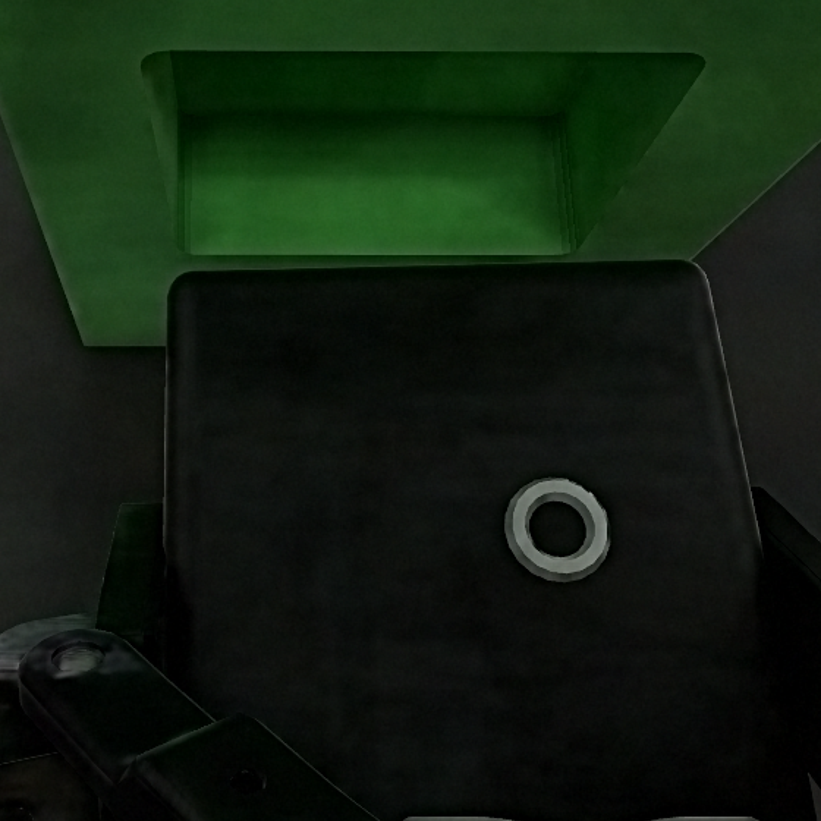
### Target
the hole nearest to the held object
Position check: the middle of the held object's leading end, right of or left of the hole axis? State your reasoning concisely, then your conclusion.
Leading end at (413, 360), hole at (397, 172)
Gap along the axis ≈ 27.7 mm
Pushed straight in, it lands at (405, 203)
Its miss has a component of 6.2 px right
Scale that way ≈ 6.15 px/mm
Offset = 6.2 / 6.15 = 1.0 mm
=> Right
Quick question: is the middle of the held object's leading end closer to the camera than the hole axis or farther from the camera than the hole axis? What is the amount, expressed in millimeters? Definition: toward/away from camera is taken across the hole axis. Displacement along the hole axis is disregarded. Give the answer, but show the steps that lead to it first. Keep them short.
Leading end at (413, 360), hole at (397, 172)
Gap along the axis ≈ 27.7 mm
Pushed straight in, it lands at (405, 203)
Its miss has a component of 32.3 px farther from the camera
Scale that way ≈ 2.49 px/mm
Offset = 32.3 / 2.49 = 13.0 mm
=> Farther, 13.0 mm
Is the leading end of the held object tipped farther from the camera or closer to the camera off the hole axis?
Farther
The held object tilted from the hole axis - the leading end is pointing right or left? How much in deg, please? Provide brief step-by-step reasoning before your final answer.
Leading end at (413, 360)
50 mm back along its center line: (444, 676)
If it were straight, that would be at (431, 680)
The difference has a component of 13.3 px right
At about 6.86 px/mm, that's 13.3 / 6.86 = 1.9 mm
Its rear end leans asin(1.9 / 50) = 2° that way, so its leading end points left
=> Left, 2 deg
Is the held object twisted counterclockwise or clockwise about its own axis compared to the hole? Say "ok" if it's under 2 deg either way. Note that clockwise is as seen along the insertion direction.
ok
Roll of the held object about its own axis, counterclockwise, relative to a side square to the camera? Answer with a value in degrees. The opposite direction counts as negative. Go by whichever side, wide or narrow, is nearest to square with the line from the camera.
-10
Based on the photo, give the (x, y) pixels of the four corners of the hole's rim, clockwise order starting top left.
(141, 50), (736, 52), (571, 254), (163, 254)
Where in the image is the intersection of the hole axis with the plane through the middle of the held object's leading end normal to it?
(406, 338)
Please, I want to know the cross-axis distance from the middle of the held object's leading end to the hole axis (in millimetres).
13.0 mm
